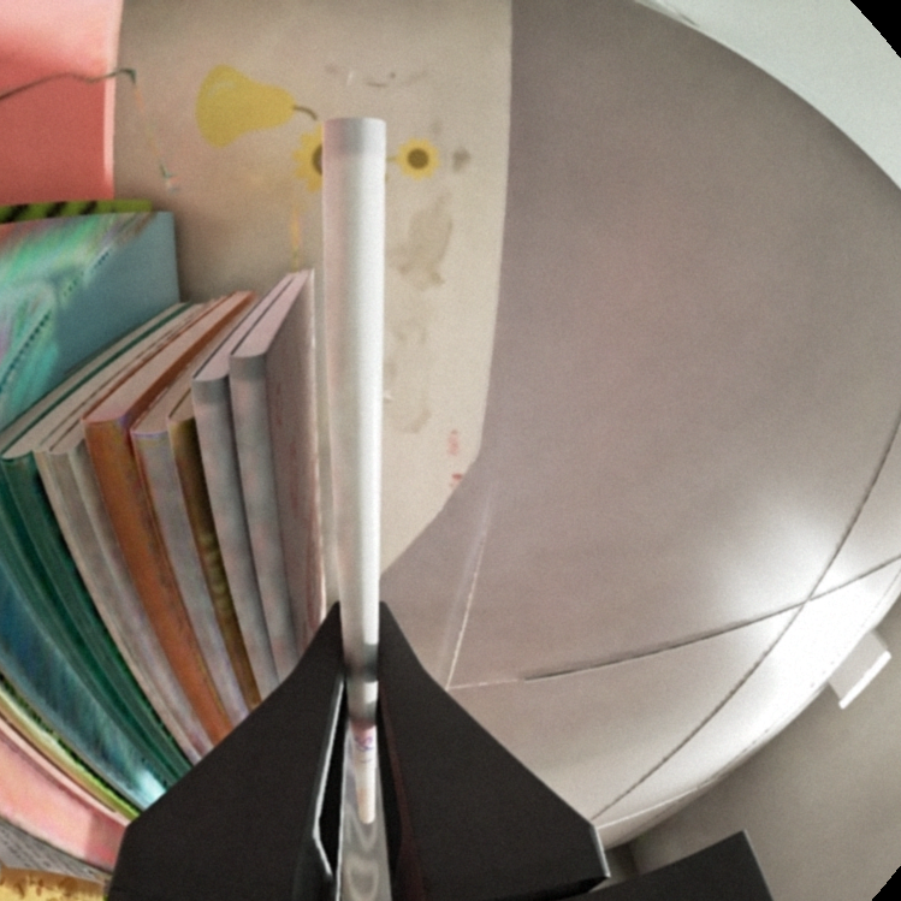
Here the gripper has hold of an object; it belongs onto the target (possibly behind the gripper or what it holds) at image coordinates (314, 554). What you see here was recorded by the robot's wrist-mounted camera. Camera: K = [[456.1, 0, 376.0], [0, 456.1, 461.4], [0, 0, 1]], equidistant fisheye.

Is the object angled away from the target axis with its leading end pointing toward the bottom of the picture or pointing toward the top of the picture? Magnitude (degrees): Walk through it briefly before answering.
Leading end at (352, 508)
10 mm back along its center line: (381, 508)
If it were straight, that would be at (381, 507)
The difference has a component of 0.4 px toward the bottom of the picture
At about 2.83 px/mm, that's 0.4 / 2.83 = 0.1 mm
Its rear end leans asin(0.1 / 10) = 1° that way, so its leading end points toward the top of the picture
=> up, 1°

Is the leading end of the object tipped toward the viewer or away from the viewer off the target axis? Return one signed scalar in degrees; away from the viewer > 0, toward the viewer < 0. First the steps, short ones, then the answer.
If it were straight, the object would be seen about 92° from end-on
It's seen about 89° from end-on
Its rear end leans 92 - 89 = 3° toward the viewer, so its leading end points away from the viewer
=> 3

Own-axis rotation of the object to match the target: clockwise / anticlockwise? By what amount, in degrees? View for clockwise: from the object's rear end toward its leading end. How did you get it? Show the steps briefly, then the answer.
Across its leading end, its midline runs from (347, 174) to (358, 672)
Matched to the target, that would run from (348, 176) to (358, 680)
So it's rolled about 3° anticlockwise
=> clockwise, 3°
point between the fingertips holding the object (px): (360, 619)
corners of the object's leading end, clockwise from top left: (320, 119), (354, 186), (358, 564), (359, 822)
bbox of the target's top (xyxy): [267, 267, 328, 818]
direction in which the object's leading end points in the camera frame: [-1.00, 0.01, -0.03]
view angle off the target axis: 87°
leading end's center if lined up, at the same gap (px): (351, 553)
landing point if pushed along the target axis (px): (308, 508)
